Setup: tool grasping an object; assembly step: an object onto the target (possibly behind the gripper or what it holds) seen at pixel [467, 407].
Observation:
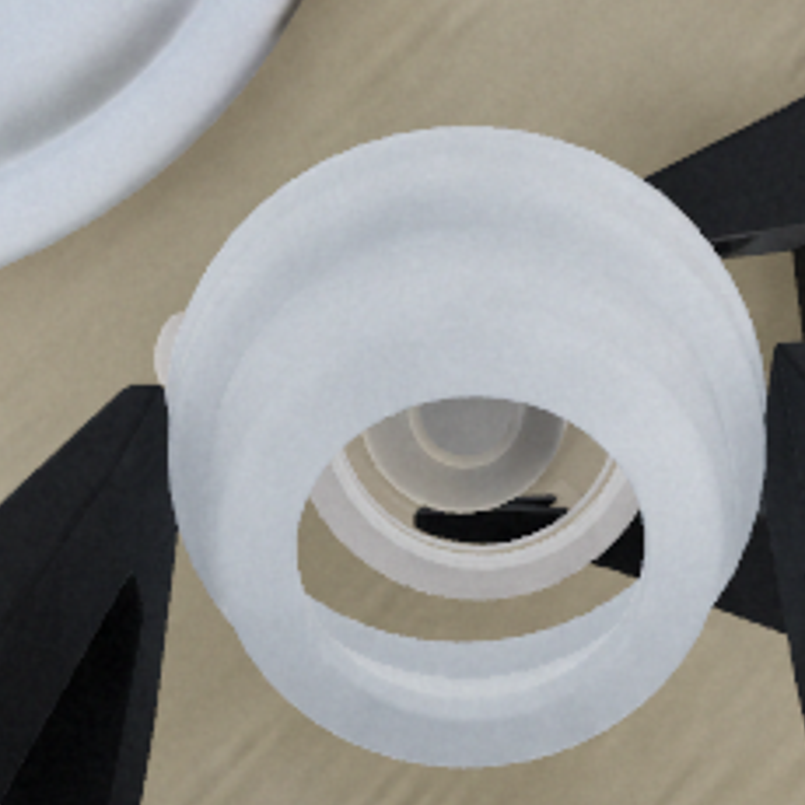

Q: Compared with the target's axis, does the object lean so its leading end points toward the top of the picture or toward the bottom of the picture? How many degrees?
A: up, 25°
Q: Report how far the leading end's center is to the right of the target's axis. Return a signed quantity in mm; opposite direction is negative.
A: 0
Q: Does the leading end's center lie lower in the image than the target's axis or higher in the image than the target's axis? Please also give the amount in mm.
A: higher, 1 mm
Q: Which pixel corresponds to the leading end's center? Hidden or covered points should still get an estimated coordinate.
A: [466, 407]
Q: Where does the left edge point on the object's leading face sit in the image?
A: [171, 408]
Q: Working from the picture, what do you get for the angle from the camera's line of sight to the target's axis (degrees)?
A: 2°
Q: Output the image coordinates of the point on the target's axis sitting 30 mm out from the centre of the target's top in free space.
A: [473, 416]
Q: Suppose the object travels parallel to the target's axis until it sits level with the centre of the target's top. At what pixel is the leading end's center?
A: [463, 402]
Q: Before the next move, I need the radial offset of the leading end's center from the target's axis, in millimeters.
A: 1 mm
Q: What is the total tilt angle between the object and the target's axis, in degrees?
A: 25°
